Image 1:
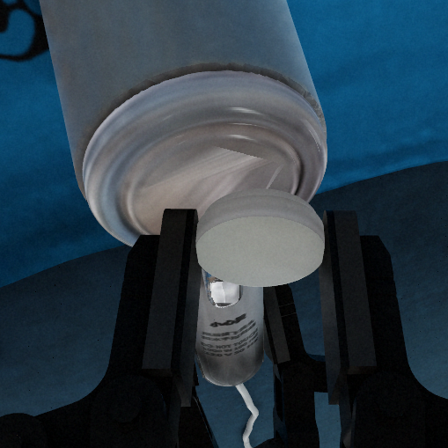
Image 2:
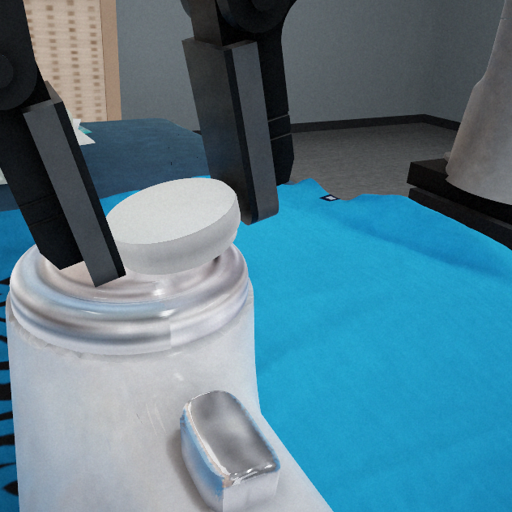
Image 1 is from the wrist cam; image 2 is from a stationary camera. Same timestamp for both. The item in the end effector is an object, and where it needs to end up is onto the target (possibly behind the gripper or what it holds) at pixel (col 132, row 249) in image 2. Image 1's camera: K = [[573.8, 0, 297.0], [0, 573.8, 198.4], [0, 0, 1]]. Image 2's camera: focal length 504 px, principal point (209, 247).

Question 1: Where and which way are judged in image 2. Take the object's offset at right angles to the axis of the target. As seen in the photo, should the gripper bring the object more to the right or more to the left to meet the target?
It should bring it more to the left.

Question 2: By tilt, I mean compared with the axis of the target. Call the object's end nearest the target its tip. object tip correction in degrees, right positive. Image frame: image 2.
-14

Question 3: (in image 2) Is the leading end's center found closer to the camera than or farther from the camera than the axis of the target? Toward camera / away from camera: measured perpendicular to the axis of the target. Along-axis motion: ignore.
Closer

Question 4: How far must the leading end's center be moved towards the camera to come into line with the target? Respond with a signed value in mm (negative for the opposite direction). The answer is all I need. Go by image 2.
-4.9

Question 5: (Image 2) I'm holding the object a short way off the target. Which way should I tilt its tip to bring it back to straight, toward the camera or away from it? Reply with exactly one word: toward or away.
toward
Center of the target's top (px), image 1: (217, 197)
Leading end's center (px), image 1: (260, 224)
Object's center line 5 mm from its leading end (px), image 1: (260, 242)
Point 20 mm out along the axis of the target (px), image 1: (237, 270)
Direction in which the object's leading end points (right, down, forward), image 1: [-0.04, -0.79, 0.62]
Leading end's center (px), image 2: (178, 239)
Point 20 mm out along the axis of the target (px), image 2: (128, 167)
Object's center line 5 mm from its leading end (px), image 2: (172, 220)
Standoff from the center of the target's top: 4.6 mm
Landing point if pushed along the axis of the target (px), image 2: (178, 257)
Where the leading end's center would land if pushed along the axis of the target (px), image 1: (255, 209)

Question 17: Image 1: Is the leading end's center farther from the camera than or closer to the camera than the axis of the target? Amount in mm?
Farther, 8.8 mm

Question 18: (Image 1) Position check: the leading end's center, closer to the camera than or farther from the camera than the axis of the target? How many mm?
Farther, 8.8 mm
